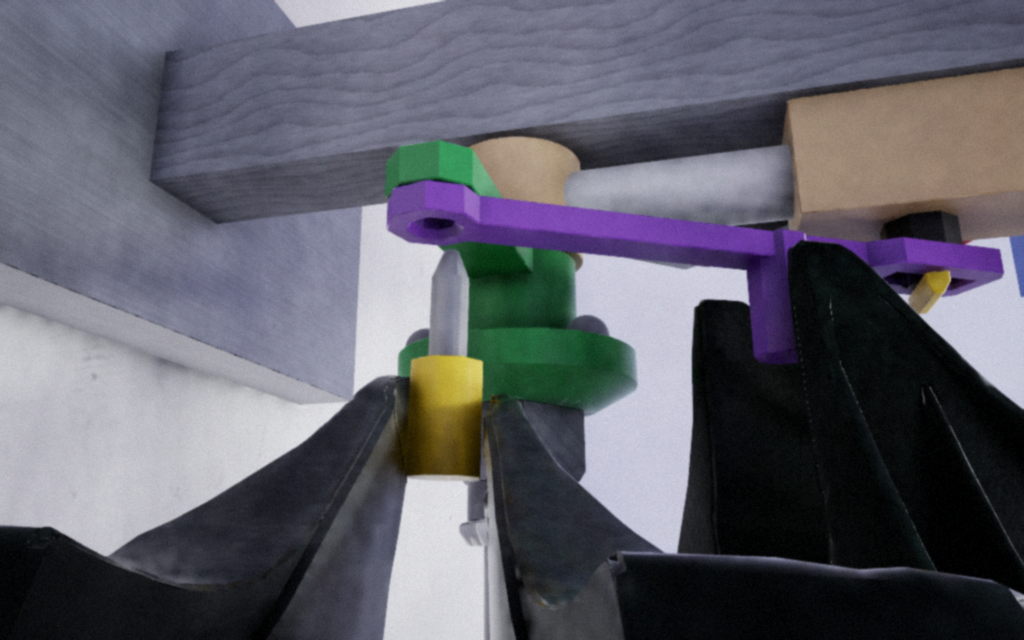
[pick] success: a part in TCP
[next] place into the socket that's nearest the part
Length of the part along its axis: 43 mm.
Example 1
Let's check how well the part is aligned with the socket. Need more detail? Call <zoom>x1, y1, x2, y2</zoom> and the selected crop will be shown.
<zoom>330, 140, 600, 410</zoom>
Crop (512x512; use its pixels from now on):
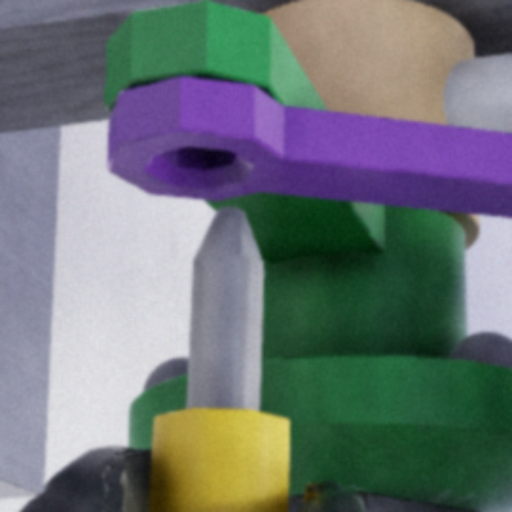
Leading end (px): (230, 210)
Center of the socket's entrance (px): (199, 167)
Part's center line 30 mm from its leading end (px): (220, 503)
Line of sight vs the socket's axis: 68°
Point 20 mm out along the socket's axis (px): (194, 354)
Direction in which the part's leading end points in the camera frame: [0.01, -0.96, 0.27]
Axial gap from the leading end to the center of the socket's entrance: 5.4 mm
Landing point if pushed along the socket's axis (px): (231, 160)
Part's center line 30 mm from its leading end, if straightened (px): (226, 504)

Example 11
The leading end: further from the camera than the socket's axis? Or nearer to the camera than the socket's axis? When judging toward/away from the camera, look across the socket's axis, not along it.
Nearer

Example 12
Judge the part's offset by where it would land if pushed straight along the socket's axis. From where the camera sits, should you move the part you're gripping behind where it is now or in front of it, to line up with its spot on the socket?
Behind

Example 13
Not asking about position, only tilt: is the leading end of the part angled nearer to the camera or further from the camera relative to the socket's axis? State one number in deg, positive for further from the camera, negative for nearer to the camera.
0

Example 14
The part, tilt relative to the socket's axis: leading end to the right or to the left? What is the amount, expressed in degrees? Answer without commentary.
Right, 1°
